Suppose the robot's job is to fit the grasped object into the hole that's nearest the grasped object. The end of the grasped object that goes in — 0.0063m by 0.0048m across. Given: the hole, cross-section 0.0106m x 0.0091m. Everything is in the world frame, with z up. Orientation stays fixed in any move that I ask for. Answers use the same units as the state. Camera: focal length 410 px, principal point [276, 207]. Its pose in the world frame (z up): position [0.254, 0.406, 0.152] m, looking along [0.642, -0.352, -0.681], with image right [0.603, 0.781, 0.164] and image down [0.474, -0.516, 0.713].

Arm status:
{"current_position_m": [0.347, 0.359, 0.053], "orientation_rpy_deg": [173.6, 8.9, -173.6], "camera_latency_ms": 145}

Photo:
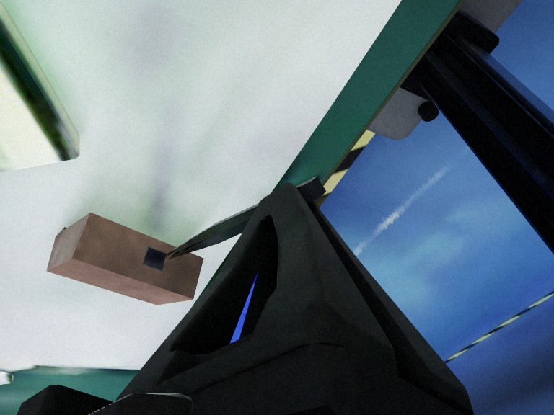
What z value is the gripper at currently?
0.053

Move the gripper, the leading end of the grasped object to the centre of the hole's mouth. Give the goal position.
[0.355, 0.337, 0.039]
